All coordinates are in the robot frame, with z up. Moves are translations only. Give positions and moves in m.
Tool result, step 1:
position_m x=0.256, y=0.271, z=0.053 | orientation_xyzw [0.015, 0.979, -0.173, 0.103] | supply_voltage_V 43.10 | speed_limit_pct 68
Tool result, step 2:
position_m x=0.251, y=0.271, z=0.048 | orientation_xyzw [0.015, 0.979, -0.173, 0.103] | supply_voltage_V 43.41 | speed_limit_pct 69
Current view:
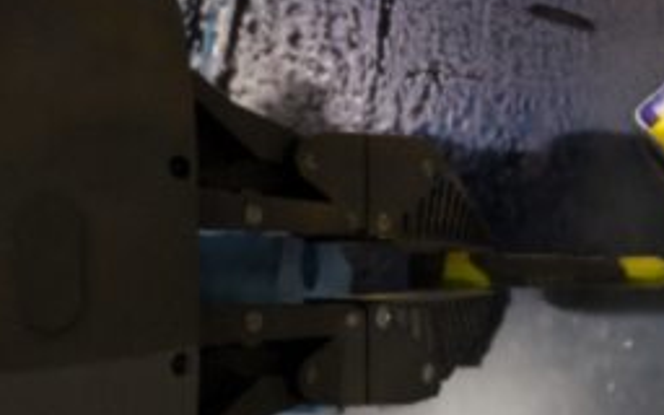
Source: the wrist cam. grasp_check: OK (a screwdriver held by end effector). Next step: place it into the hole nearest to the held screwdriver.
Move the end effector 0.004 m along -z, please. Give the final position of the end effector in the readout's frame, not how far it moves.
x=0.251, y=0.271, z=0.044
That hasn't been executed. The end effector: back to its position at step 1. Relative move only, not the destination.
x=0.005, y=0.000, z=0.005
